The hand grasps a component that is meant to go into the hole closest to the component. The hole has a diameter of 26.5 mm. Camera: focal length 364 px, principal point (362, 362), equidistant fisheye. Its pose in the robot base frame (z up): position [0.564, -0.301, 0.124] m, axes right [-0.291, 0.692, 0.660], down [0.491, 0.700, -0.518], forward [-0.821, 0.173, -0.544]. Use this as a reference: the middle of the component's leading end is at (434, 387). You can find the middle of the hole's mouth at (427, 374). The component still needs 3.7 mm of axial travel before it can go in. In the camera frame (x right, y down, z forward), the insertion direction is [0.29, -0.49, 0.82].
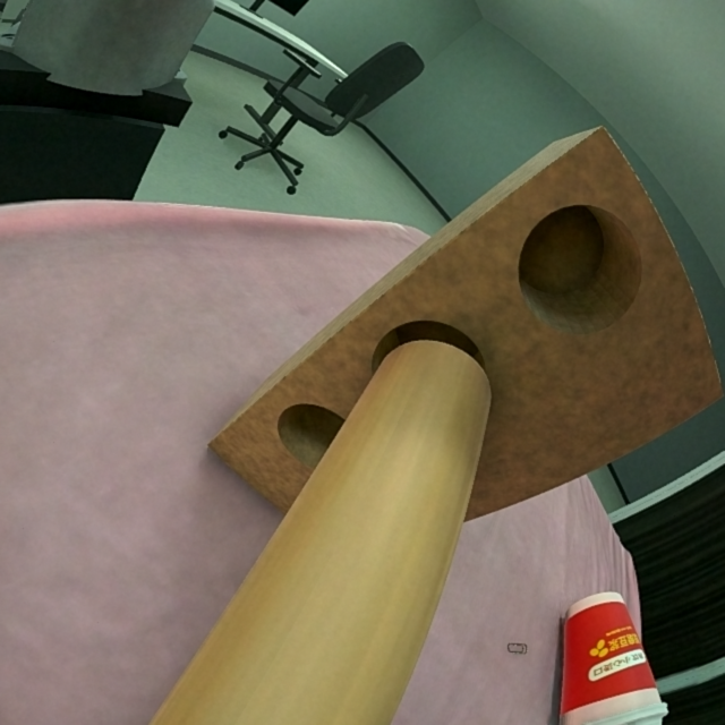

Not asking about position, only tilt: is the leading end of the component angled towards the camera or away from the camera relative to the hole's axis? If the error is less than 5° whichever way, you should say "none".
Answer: towards

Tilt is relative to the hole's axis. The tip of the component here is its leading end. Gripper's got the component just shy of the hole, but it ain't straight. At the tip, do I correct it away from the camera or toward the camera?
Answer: Away

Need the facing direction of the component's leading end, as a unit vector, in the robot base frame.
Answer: [-0.99, 0.00, 0.14]

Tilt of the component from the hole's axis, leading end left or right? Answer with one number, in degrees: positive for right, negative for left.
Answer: 5

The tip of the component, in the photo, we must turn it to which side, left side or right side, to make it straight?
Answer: left

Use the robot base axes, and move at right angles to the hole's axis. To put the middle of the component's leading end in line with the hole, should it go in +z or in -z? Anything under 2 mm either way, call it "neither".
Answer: neither

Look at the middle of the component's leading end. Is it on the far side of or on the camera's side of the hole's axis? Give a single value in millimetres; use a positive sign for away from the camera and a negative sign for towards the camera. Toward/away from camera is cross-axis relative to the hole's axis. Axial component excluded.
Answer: 0.6

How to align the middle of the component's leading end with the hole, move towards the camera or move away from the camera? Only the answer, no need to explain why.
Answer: towards

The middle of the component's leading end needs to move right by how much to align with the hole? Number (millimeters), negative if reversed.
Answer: -2.2

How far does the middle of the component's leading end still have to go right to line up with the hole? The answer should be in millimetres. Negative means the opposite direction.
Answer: -2.2

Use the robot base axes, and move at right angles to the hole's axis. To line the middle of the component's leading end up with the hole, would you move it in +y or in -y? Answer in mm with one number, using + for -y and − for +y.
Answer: 2.1

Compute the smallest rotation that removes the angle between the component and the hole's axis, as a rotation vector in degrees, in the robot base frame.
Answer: [0, -8, 0]
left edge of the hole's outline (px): (371, 360)
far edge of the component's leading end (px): (424, 426)
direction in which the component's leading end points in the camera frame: [0.38, -0.56, 0.74]
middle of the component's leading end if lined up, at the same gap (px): (425, 383)
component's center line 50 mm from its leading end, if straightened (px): (372, 609)
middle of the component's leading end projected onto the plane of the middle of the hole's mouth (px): (436, 379)
